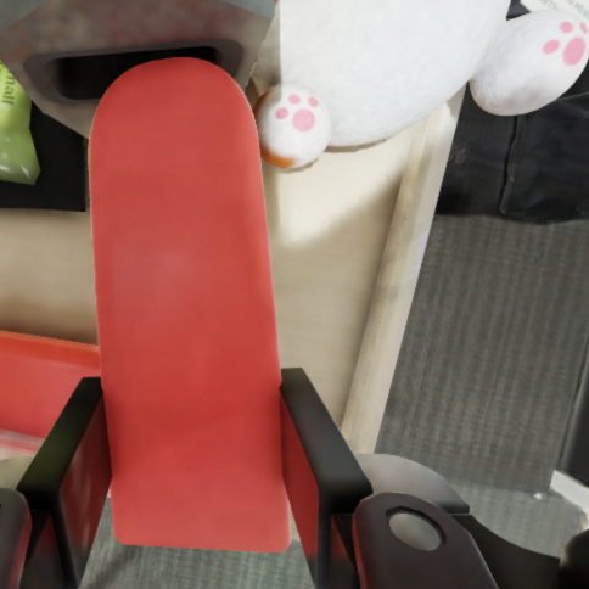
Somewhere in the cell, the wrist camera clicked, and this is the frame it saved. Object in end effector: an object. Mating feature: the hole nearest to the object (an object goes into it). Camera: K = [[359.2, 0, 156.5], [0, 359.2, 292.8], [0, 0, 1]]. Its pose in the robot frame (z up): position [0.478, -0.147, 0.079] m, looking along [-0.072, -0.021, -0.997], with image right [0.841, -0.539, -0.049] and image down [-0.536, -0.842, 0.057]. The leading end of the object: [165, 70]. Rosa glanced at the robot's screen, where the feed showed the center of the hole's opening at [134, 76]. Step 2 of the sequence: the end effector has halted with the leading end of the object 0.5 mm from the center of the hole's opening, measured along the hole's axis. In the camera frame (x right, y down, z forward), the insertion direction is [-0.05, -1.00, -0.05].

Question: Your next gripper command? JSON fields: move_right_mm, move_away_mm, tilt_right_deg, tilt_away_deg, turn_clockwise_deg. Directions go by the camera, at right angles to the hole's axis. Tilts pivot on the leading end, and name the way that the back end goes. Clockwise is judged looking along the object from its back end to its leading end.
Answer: {"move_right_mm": -6.6, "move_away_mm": 2.6, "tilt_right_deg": -2, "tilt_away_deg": -6, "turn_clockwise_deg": 6}
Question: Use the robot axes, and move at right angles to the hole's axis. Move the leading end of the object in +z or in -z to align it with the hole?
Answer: -z
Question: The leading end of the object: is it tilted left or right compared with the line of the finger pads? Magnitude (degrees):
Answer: 0°
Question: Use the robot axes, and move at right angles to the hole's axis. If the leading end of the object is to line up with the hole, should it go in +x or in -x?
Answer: -x
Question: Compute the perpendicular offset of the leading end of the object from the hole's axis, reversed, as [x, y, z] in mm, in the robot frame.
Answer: [-5.8, 3.4, -2.4]
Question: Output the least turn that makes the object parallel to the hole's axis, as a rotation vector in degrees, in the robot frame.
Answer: [-5, 3, -2]
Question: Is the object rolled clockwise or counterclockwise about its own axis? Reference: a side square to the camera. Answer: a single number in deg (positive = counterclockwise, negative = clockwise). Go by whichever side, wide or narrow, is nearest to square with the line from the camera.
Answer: 5
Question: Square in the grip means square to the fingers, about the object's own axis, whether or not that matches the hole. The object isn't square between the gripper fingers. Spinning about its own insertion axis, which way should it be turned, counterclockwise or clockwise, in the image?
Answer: clockwise
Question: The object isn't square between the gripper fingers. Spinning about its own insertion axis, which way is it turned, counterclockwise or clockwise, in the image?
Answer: counterclockwise
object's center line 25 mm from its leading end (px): [174, 192]
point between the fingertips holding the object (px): [192, 405]
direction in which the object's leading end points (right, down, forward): [-0.08, -0.98, -0.15]
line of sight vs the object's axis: 67°
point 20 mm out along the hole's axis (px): [139, 170]
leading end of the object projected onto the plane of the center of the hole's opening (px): [165, 67]
